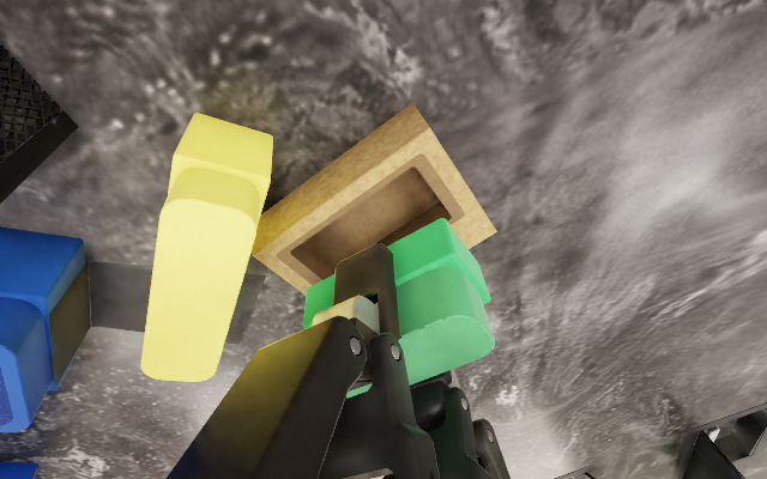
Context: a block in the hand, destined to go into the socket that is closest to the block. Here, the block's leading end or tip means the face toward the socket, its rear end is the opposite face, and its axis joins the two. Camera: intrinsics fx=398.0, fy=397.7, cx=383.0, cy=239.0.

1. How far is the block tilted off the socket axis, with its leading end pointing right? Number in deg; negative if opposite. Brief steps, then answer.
Leading end at (391, 277)
30 mm back along its center line: (399, 342)
If it were straight, that would be at (409, 337)
The difference has a component of 10.3 px left
At about 2.91 px/mm, that's 10.3 / 2.91 = 3.5 mm
Its rear end leans asin(3.5 / 30) = 7° that way, so its leading end points right
Answer: 7
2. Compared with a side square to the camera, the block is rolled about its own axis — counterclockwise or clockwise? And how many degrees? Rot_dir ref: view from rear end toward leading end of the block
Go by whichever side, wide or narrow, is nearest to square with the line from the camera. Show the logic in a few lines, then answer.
Across its leading end, its midline runs from (329, 308) to (462, 242)
Square to the camera, that would run from (313, 287) to (470, 267)
So it's rolled about 28° counterclockwise
Answer: Counterclockwise, 28°
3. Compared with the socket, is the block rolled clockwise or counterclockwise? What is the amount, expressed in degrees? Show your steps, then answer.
Across its leading end, its midline runs from (329, 308) to (462, 242)
Matched to the socket, that would run from (329, 308) to (462, 241)
So it's rolled about 0°
Answer: 0°
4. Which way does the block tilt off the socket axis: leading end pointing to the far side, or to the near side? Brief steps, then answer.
If it were straight, the block would be seen about 45° from end-on
It's seen about 49° from end-on
Its rear end leans 49 - 45 = 4° to the far side, so its leading end points to the near side
Answer: Near side
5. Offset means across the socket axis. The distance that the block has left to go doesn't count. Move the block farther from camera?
No
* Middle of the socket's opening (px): (371, 234)
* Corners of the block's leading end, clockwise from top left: (304, 289), (443, 216), (479, 264), (351, 325)
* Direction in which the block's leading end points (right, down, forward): [-0.08, -0.68, 0.73]
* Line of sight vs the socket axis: 39°
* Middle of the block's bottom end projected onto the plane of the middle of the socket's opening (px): (380, 238)
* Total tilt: 8°
